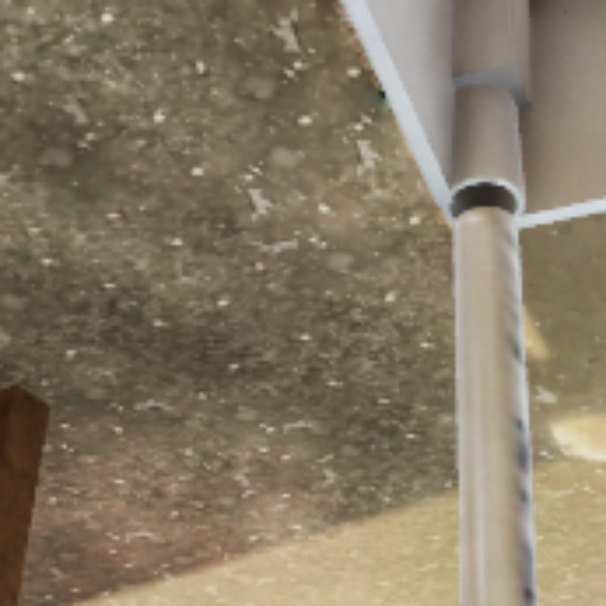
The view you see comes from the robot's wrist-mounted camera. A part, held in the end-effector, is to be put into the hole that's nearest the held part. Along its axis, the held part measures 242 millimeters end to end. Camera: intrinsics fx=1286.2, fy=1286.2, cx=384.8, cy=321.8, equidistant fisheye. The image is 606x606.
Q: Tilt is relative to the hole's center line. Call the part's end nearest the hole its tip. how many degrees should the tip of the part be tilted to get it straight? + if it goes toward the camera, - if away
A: -4°

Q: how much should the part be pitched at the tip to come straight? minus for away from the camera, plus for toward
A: -4°

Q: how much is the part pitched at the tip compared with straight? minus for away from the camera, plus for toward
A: +4°

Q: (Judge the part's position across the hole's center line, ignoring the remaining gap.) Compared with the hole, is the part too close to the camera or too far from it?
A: Too far

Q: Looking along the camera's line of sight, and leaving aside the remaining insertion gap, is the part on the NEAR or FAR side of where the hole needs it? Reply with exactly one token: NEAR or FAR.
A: FAR
